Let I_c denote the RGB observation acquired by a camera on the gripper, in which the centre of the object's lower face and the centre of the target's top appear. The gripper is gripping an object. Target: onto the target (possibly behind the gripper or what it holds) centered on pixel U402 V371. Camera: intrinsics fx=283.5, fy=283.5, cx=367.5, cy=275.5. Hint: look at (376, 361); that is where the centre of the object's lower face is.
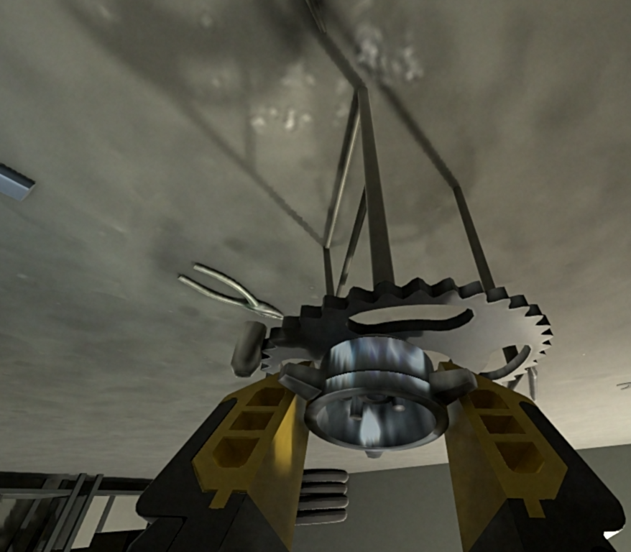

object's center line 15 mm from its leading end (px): (376, 391)
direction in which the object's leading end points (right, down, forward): [0.04, -0.64, 0.77]
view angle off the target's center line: 70°
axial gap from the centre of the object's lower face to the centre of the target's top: 7.0 mm
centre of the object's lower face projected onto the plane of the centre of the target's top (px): (375, 347)

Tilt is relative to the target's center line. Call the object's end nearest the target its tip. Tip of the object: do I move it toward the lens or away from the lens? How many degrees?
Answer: Toward the lens, 11°

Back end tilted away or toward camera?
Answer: toward

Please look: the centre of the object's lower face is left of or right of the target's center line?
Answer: left

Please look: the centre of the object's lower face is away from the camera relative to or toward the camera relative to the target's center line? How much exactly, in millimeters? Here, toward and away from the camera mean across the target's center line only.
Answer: 34.8 mm toward

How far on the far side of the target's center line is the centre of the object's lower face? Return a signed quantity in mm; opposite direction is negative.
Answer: -34.8

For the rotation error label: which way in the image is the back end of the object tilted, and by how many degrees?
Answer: Left, 4°

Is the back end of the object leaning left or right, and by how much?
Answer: Left, 4°
